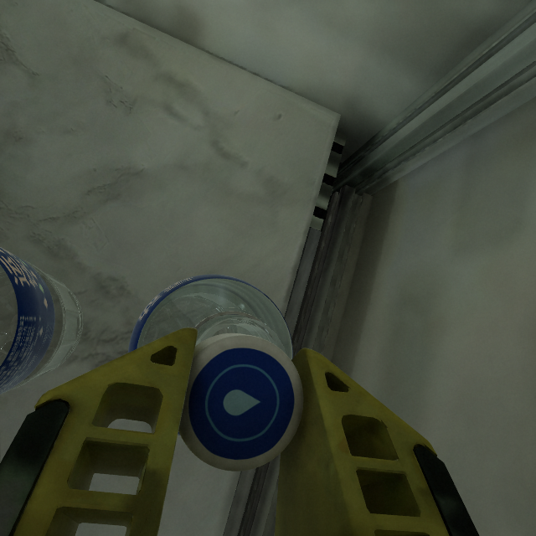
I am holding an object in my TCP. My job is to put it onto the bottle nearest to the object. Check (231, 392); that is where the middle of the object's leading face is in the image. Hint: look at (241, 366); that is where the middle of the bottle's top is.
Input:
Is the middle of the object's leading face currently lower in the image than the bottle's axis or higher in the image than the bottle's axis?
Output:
lower

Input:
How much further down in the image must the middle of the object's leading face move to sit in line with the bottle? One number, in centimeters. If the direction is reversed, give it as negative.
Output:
-0.7

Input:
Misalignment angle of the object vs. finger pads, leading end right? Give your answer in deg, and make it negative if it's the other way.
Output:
-1.2

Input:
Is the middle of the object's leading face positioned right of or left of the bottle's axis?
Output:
left

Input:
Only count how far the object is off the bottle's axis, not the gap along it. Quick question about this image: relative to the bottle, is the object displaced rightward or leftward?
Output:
It's displaced leftward.

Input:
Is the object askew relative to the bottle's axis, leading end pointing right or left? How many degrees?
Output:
right, 0.6°

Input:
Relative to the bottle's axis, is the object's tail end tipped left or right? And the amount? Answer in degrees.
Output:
left, 0.6°

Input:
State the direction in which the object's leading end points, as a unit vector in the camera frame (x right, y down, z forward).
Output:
[-0.26, 0.14, 0.95]

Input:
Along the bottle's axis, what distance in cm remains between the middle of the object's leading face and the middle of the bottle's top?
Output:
Unclear from nearly end-on: roughly 0 to 0.4 cm. A side view would settle it.

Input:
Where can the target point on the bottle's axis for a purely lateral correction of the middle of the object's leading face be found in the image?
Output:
(243, 366)

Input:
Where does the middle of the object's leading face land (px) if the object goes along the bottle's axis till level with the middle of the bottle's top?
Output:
(229, 391)
